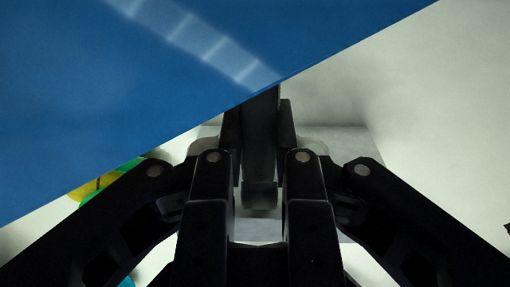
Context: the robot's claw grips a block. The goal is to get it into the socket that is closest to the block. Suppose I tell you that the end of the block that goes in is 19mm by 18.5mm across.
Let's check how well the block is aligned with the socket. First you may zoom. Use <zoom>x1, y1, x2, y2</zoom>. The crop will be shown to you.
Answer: <zoom>130, 0, 370, 240</zoom>
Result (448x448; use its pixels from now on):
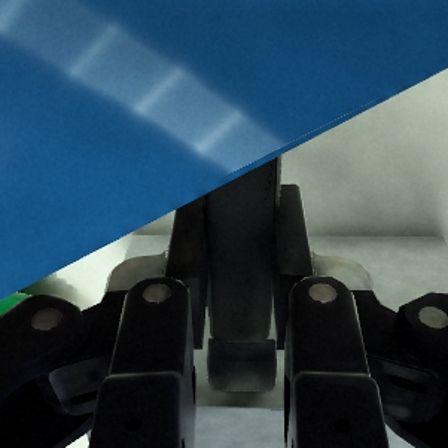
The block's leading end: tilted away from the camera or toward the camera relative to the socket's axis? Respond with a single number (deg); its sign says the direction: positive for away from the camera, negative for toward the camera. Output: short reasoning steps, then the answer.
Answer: Leading end at (239, 317)
50 mm back along its center line: (238, 188)
If it were straight, that would be at (237, 166)
The difference has a component of 19.2 px toward the camera
At about 2.06 px/mm, that's 19.2 / 2.06 = 9.3 mm
Its rear end leans asin(9.3 / 50) = 11° that way, so its leading end points away from the camera
Answer: +11
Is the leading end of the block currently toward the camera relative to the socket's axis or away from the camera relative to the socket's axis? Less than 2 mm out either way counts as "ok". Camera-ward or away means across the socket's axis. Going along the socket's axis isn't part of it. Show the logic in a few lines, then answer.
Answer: Leading end at (239, 317), socket at (241, 363)
Gap along the axis ≈ 13.5 mm
Pushed straight in, it lands at (239, 349)
Its miss has a component of 14.3 px away from the camera
Scale that way ≈ 2.41 px/mm
Offset = 14.3 / 2.41 = 5.9 mm
Answer: Away
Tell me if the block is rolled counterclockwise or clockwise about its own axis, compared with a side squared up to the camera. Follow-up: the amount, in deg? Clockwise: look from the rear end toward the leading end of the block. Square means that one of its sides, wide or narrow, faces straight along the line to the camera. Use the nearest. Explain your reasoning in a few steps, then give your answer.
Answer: Across its leading end, its midline runs from (207, 317) to (270, 317)
Square to the camera, that would run from (207, 317) to (270, 317)
So it's rolled about 0°
Answer: 0°
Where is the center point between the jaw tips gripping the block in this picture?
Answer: (238, 214)
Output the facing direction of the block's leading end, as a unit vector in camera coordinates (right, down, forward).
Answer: [0.01, 0.66, 0.75]
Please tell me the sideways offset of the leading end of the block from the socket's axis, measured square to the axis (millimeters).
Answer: 6.0
